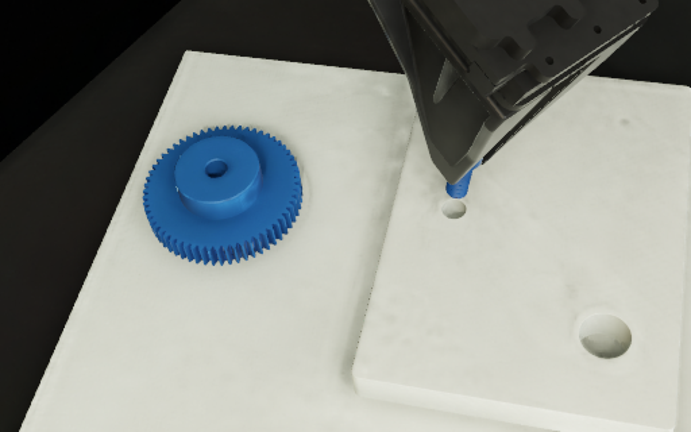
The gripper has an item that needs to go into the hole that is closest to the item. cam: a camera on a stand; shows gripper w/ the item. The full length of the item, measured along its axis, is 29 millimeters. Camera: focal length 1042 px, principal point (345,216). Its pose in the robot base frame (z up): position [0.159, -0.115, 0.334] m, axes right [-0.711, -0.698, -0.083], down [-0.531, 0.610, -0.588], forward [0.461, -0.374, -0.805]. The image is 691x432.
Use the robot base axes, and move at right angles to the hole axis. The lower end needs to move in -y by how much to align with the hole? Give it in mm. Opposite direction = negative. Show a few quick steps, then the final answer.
Move right ≈ -0.8 mm, along [-0.76, -0.65, 0.00]
Move away from the camera ≈ -3.9 mm, along [0.65, -0.76, 0.00]
y: -0.8 × -0.65 + -3.9 × -0.76 = 3.5 mm
So: -3.5
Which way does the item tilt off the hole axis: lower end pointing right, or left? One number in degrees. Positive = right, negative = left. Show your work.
Lower end at (456,190)
10 mm back along its center line: (460,174)
If it were straight, that would be at (456,173)
The difference has a component of 3.7 px right
At about 2.79 px/mm, that's 3.7 / 2.79 = 1.3 mm
Its upper end leans asin(1.3 / 10) = 7° that way, so its lower end points left
So: -7
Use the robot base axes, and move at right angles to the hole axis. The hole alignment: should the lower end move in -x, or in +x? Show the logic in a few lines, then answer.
Move right ≈ -0.8 mm, along [-0.76, -0.65, 0.00]
Move away from the camera ≈ -3.9 mm, along [0.65, -0.76, 0.00]
x: -0.8 × -0.76 + -3.9 × 0.65 = -1.9 mm
So: -x
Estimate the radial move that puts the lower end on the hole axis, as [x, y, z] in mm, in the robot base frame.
[-1.9, 3.5, 0.0]
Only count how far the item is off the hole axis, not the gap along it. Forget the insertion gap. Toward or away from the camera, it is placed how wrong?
Too far away from the camera
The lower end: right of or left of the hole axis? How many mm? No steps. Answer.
Right, 0.8 mm
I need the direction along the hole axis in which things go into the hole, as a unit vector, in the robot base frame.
[0.00, 0.00, -1.00]
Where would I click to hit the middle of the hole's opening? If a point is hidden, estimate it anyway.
(453,208)
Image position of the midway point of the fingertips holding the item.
(455,162)
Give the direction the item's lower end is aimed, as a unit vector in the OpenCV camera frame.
[-0.05, 0.55, 0.83]
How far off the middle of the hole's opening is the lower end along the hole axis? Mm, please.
6.2 mm
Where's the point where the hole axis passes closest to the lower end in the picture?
(454,198)
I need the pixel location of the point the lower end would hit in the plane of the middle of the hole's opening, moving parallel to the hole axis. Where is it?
(456,200)
